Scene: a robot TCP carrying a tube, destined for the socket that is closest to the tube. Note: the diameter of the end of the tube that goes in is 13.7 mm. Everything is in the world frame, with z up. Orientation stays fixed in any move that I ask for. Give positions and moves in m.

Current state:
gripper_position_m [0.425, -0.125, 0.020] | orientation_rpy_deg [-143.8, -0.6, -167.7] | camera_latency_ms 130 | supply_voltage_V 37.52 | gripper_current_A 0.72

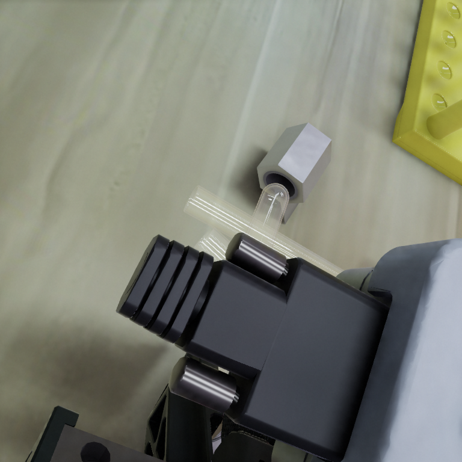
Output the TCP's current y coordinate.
-0.125
